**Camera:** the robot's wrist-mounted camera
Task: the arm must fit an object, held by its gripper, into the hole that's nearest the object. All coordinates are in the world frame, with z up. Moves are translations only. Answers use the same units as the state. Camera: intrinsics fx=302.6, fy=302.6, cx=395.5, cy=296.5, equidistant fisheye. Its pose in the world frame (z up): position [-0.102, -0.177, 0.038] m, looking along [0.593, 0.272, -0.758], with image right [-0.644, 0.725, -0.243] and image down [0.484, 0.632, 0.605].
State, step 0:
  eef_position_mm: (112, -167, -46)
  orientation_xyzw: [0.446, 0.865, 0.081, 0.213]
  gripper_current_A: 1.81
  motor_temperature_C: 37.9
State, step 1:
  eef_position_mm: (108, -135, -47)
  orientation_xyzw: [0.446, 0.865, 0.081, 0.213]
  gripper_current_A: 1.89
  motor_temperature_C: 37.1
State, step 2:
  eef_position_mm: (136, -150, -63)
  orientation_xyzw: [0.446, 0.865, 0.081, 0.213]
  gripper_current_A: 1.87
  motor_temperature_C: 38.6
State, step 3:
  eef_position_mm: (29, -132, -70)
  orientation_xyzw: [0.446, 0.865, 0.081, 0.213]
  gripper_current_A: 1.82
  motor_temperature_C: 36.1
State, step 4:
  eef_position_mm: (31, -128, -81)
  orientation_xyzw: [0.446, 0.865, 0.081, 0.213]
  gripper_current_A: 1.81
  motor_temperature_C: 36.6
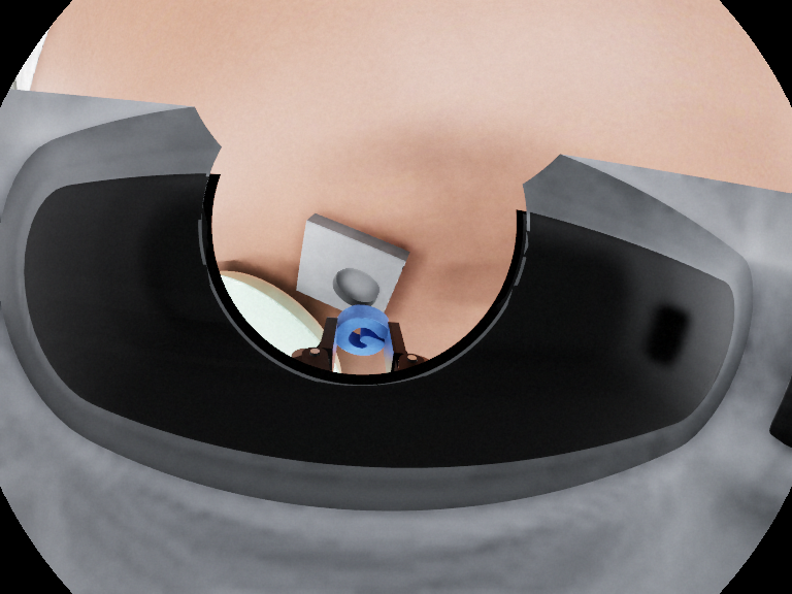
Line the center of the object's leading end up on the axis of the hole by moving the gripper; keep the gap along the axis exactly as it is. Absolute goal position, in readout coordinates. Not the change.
(43, -140, -81)
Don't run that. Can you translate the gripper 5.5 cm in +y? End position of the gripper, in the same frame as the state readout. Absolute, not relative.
(31, -73, -81)
